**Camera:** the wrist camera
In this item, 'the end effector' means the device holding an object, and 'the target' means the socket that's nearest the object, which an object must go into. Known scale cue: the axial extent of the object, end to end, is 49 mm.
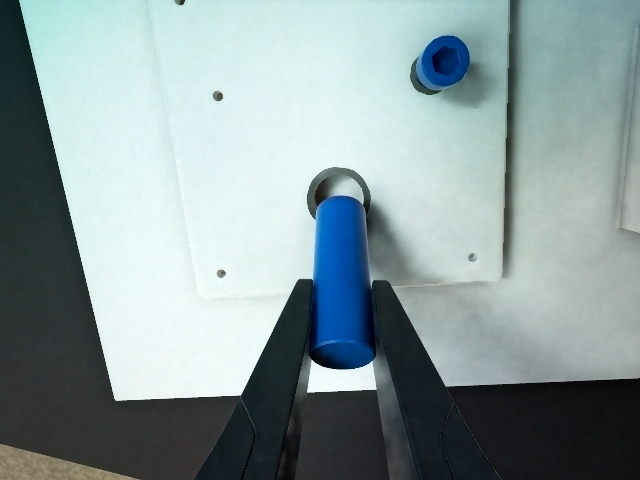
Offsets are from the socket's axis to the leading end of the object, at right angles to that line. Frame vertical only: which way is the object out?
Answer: Toward the bottom
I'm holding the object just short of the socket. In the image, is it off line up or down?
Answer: down
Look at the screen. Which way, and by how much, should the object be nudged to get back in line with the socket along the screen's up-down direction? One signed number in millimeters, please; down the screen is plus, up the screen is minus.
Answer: -3.3 mm
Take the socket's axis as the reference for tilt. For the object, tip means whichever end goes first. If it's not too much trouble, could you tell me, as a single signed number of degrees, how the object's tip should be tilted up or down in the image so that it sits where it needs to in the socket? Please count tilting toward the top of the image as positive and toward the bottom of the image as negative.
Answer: -35°
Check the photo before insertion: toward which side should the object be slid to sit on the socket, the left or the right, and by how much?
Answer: The left, 0.7 mm
